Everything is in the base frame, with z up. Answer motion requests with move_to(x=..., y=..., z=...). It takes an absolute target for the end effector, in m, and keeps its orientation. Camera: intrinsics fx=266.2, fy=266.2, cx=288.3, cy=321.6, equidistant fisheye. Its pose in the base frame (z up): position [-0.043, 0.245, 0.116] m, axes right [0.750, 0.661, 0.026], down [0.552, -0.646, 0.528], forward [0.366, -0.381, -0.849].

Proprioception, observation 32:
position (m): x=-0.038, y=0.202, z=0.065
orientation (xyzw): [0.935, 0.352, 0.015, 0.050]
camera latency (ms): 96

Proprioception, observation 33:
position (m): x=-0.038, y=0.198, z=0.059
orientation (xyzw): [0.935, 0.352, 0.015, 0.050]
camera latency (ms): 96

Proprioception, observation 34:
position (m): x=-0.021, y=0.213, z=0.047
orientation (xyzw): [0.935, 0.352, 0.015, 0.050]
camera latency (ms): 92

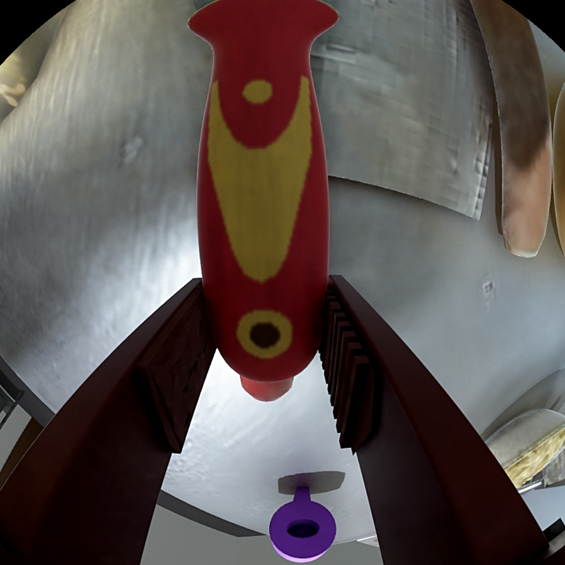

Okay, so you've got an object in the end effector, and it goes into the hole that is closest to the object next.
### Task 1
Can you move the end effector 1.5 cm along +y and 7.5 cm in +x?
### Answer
move_to(x=0.054, y=0.228, z=0.047)
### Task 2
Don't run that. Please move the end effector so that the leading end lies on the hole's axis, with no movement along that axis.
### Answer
move_to(x=-0.005, y=0.227, z=0.038)
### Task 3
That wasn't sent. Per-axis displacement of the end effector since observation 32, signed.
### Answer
x=0.017, y=0.011, z=-0.018
